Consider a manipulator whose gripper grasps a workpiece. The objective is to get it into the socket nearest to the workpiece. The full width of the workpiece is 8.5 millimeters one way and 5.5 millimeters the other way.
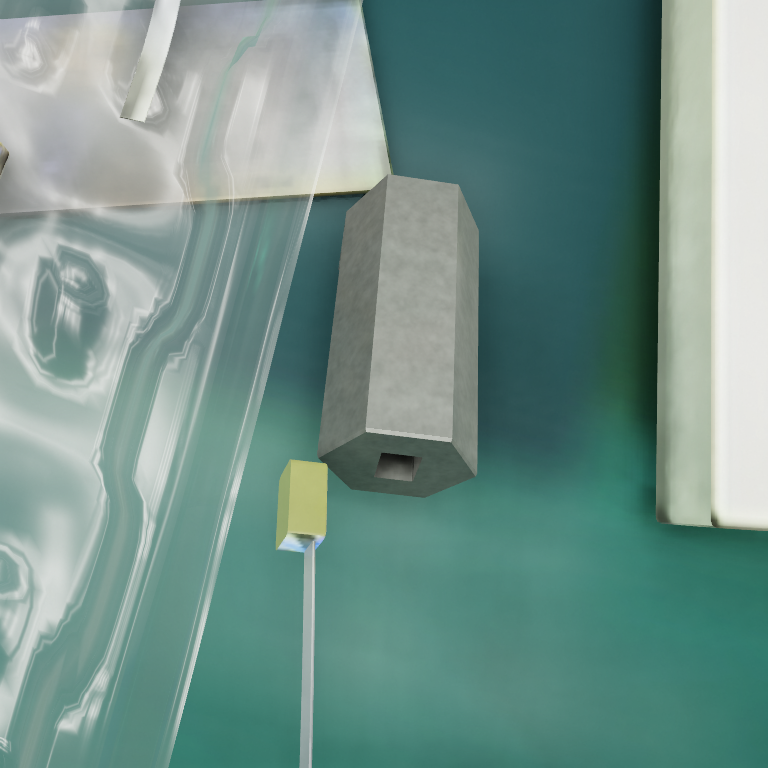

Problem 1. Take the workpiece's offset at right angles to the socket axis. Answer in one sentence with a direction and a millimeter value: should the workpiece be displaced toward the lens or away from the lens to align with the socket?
It should be displaced 3 mm away from the lens.
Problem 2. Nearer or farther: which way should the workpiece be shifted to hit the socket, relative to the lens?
Farther
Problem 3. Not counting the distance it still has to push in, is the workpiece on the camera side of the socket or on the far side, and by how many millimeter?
On the camera side, 3 mm.
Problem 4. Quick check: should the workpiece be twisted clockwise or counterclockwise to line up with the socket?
counterclockwise
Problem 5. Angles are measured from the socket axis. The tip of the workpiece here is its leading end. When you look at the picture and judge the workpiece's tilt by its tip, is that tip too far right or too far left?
The tip is too far left.
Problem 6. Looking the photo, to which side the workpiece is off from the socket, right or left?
Left
